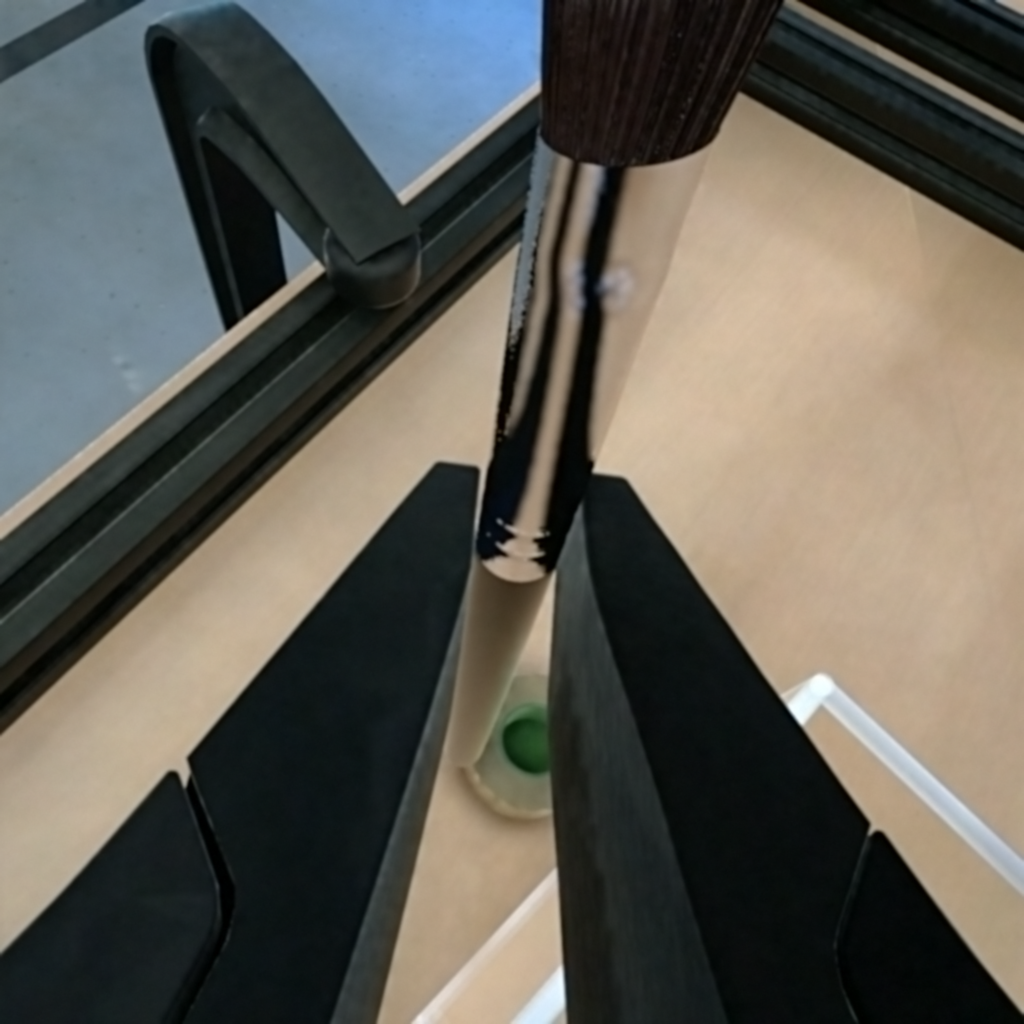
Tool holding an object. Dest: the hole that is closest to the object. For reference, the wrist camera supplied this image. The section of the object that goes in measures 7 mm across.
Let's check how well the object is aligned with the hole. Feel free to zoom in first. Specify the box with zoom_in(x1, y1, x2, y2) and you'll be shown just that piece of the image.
zoom_in(350, 570, 690, 910)
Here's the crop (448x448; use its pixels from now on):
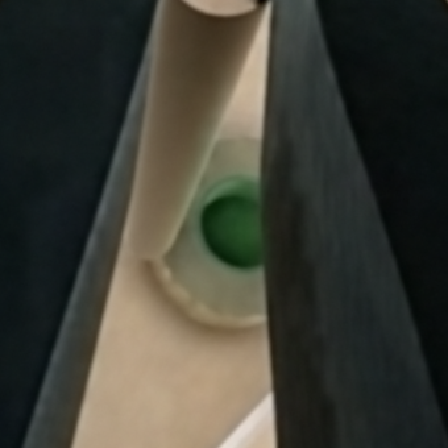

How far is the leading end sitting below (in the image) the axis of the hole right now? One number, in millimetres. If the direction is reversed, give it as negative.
+2.8

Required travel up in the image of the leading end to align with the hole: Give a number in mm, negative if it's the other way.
+2.8

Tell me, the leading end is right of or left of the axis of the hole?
Left
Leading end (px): (148,236)
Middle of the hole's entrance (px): (243,223)
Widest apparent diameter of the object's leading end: 50 px
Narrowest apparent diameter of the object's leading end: 48 px
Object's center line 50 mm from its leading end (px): (179,123)
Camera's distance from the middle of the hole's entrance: 15.7 cm
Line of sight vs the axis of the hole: 13.7°
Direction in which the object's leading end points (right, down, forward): [-0.11, 0.47, 0.88]
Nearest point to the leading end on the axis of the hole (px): (247,217)
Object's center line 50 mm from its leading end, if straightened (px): (183,139)
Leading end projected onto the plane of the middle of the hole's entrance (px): (146,241)
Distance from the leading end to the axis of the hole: 13.9 mm
